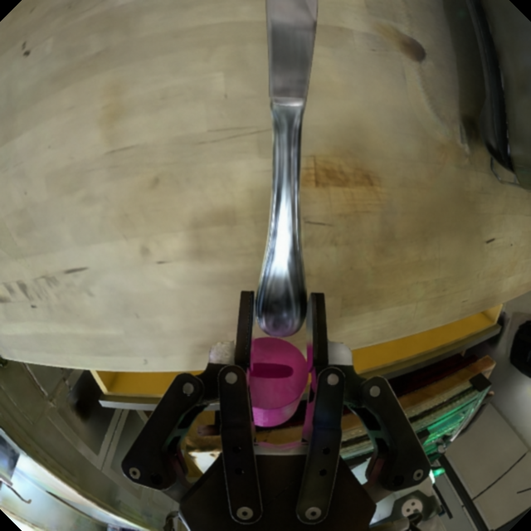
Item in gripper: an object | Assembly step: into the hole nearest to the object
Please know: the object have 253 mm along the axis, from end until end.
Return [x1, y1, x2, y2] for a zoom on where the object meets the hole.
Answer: [130, 130, 430, 430]
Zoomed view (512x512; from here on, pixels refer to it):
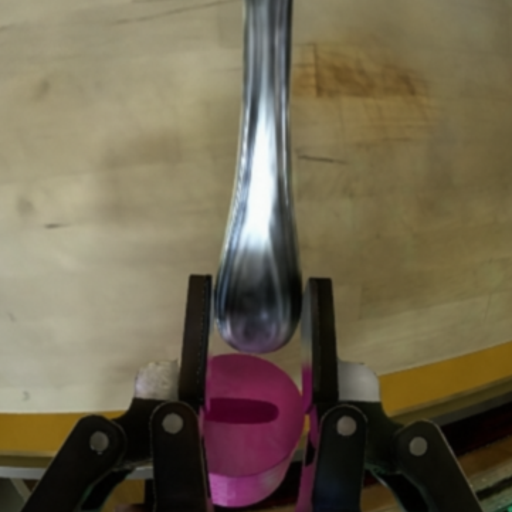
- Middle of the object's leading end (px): (255, 351)
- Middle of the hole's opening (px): (235, 410)
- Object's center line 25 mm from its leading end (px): (258, 294)
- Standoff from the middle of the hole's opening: 21.4 mm
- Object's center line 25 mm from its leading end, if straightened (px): (259, 307)
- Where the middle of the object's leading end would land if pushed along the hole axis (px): (252, 380)
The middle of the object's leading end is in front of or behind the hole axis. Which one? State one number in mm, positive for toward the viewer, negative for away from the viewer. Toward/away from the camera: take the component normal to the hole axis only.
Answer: -13.5
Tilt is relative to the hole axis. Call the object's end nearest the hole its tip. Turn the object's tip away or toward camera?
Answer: away
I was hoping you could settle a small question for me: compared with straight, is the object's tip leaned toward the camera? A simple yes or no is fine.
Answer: Yes
